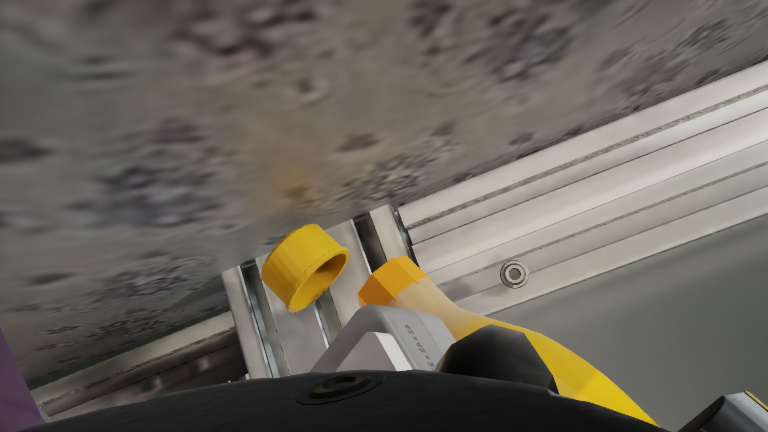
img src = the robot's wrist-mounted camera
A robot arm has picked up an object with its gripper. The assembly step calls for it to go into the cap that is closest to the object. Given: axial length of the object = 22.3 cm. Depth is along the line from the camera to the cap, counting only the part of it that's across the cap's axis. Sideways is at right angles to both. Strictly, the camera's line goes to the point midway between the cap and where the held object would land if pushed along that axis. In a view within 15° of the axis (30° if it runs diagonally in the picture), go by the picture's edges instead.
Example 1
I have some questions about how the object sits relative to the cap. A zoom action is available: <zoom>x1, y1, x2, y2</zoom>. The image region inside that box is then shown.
<zoom>250, 150, 440, 340</zoom>
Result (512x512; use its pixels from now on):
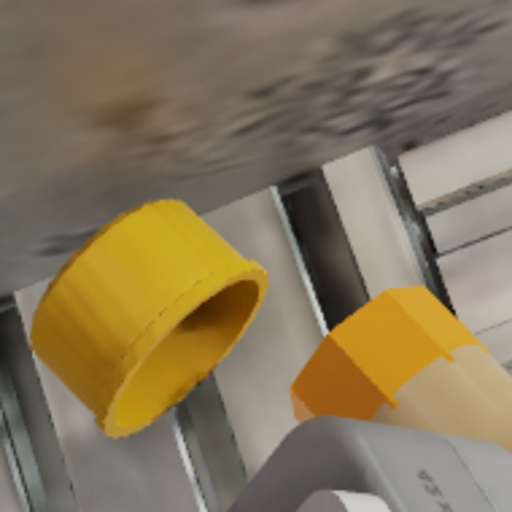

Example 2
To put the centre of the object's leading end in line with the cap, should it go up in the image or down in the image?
Down

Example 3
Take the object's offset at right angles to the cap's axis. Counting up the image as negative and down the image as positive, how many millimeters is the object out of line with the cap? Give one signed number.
-17.1 mm

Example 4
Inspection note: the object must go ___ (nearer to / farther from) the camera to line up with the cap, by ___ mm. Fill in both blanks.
Nearer to, 6.0 mm

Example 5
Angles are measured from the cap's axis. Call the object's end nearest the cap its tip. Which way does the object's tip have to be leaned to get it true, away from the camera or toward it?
Toward

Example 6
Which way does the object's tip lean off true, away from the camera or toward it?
Away

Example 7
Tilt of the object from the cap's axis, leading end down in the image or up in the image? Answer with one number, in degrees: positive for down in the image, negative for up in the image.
-5

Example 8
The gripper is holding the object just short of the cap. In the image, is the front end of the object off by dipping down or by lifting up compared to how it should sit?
up

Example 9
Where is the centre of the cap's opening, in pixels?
(189, 353)

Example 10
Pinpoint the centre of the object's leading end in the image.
(358, 350)

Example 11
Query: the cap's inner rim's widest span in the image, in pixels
200

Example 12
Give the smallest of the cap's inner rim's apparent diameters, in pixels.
55

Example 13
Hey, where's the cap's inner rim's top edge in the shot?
(257, 281)

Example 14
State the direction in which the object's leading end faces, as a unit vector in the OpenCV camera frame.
[-0.64, -0.64, 0.43]

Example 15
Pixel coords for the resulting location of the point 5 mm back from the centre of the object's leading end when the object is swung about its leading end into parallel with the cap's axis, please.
(383, 373)

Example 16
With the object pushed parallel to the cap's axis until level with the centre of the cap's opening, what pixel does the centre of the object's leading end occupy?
(277, 276)
